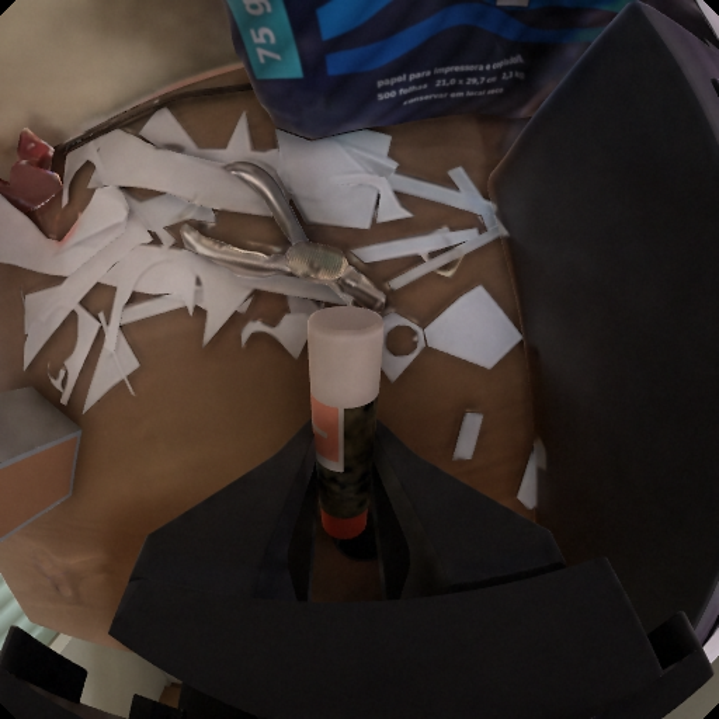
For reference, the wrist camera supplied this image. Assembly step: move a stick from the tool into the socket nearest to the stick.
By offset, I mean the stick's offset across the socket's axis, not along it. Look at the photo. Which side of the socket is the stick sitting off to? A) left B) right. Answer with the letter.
A
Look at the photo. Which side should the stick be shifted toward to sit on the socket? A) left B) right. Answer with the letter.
B
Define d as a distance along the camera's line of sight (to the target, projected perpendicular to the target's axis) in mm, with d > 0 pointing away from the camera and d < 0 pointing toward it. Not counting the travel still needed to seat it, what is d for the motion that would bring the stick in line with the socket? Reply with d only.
-5.2
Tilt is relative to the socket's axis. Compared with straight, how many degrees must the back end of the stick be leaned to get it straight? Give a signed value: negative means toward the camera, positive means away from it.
-4°
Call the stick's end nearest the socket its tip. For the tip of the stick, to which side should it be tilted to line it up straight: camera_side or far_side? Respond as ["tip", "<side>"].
["tip", "far_side"]
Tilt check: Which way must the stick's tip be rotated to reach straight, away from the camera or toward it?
The tip must be rotated 4° away from the camera.
